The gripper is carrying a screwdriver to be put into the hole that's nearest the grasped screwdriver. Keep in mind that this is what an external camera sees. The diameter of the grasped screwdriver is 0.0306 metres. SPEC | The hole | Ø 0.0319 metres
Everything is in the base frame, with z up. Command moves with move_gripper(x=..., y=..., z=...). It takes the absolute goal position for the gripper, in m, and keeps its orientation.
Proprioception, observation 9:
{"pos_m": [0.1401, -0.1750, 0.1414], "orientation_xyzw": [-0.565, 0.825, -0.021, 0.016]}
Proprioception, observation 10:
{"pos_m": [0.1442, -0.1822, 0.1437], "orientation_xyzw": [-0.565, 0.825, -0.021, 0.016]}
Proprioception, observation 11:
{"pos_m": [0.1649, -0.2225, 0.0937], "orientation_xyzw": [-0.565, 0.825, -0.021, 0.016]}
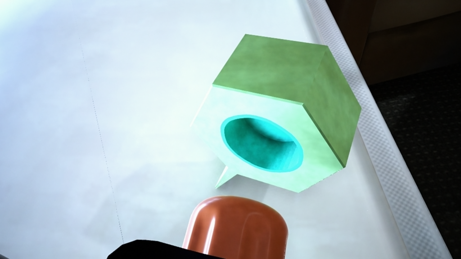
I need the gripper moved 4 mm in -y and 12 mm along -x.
move_gripper(x=0.1529, y=-0.2265, z=0.0937)

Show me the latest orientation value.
[-0.565, 0.825, -0.021, 0.016]
